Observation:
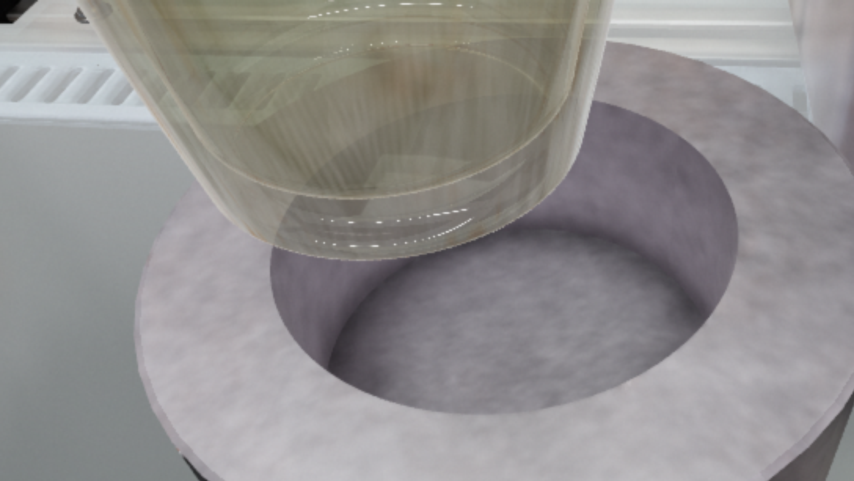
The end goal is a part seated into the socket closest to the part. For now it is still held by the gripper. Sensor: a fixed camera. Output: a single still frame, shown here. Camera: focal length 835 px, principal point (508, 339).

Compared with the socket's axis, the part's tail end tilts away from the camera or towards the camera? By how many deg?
1 degree away

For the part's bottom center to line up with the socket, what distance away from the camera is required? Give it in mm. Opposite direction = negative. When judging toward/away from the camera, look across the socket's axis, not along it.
-7

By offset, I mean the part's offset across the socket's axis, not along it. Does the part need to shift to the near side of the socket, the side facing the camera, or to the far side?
near

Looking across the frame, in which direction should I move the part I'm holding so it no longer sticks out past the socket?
To the right.

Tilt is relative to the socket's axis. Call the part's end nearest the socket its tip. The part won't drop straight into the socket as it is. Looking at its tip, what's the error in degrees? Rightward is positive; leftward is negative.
-2°

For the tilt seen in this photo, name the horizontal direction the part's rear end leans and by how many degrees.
Right, 2°

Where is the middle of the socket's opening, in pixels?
(500, 225)

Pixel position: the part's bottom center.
(395, 136)

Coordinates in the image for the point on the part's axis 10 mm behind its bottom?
(383, 73)

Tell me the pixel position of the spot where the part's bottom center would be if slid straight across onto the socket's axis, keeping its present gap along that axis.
(490, 150)

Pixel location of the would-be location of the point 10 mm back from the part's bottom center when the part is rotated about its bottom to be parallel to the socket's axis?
(381, 74)

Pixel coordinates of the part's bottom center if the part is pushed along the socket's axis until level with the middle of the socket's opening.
(412, 209)

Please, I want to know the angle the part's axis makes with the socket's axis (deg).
2
